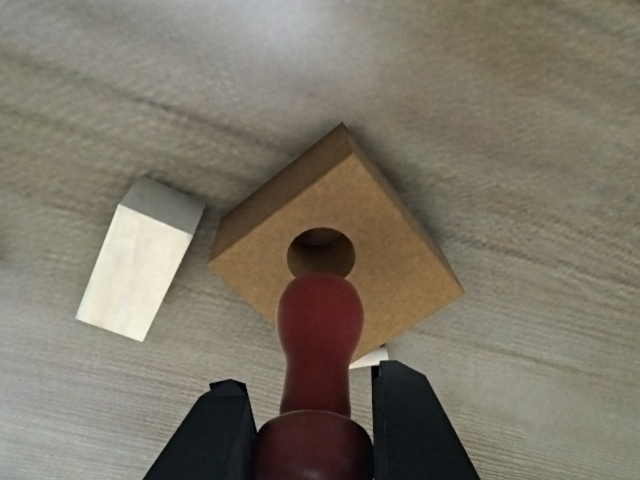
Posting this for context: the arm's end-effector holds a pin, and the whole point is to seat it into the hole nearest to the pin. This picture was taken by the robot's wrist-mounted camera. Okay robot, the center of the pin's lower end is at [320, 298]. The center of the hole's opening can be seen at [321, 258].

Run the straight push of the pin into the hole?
Not yet. Swing the pin's rear end 6 deg to the right and 12 deg nearer to the camera, pivoting on its leading end. Shift the pin 1 mm to the right and 9 mm further from the camera. Then slide it straight in.
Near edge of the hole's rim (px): [318, 227]
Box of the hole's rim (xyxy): [286, 227, 355, 286]
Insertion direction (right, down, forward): [-0.05, -0.48, 0.87]
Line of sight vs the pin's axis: 49 deg
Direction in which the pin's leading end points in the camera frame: [0.04, -0.67, 0.75]
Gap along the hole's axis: 38 mm
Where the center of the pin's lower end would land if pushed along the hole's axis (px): [315, 236]
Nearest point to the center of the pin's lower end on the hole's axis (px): [327, 322]
